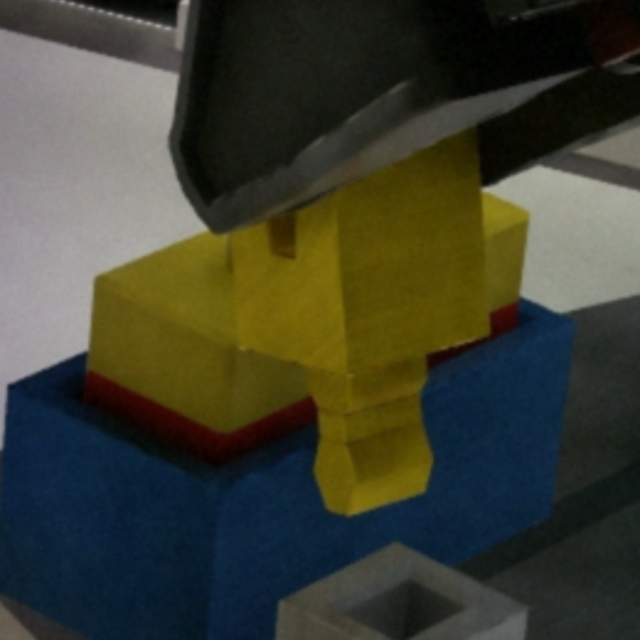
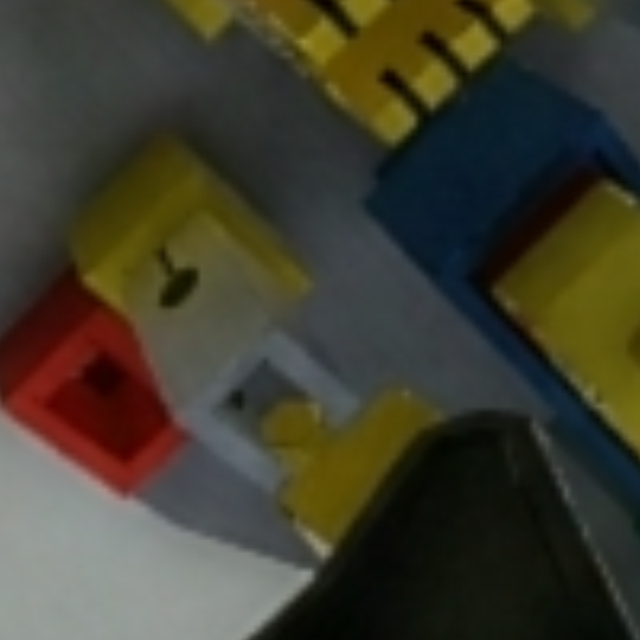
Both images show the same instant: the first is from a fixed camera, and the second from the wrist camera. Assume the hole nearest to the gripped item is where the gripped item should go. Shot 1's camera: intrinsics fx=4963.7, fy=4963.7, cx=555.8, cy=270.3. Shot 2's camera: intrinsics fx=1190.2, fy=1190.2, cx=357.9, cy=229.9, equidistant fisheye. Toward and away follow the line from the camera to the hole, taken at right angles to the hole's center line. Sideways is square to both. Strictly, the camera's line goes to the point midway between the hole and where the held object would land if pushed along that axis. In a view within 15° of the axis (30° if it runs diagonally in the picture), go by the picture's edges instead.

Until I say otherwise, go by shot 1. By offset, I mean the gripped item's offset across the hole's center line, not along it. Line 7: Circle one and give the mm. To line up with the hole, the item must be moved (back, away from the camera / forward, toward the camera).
Back, away from the camera, 2 mm
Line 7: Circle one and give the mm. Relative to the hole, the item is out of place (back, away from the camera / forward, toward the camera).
Forward, toward the camera, 2 mm
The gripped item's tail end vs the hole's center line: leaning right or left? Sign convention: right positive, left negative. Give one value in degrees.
-10
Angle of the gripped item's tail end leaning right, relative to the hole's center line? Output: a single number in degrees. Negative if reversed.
-10
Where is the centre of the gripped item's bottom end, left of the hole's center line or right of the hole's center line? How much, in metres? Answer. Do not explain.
Left, 0.005 m
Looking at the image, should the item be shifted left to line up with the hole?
No
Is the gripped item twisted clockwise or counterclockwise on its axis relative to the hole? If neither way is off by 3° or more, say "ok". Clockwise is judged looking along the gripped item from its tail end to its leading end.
Clockwise
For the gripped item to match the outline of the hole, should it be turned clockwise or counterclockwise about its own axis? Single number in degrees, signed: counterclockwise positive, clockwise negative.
11
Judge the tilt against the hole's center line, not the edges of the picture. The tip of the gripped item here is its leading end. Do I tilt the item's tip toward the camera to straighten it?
No.
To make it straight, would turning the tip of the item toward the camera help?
No
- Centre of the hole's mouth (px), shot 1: (404, 602)
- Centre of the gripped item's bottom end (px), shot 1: (376, 502)
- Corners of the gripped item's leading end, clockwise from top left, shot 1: (322, 510), (400, 485), (429, 494), (351, 518)
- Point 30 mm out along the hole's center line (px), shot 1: (430, 380)
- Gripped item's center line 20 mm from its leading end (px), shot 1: (364, 338)
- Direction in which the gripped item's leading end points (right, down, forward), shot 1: [0.06, 0.97, 0.26]
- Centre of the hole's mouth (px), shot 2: (271, 412)
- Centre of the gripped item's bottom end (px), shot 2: (294, 437)
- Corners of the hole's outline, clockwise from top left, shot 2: (214, 410), (265, 362), (326, 414), (277, 460)
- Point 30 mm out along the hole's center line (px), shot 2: (340, 532)
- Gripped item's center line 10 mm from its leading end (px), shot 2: (333, 466)
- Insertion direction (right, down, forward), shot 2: [-0.35, -0.39, 0.85]
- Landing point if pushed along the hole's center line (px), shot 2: (263, 385)
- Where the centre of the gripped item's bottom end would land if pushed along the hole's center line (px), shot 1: (364, 607)
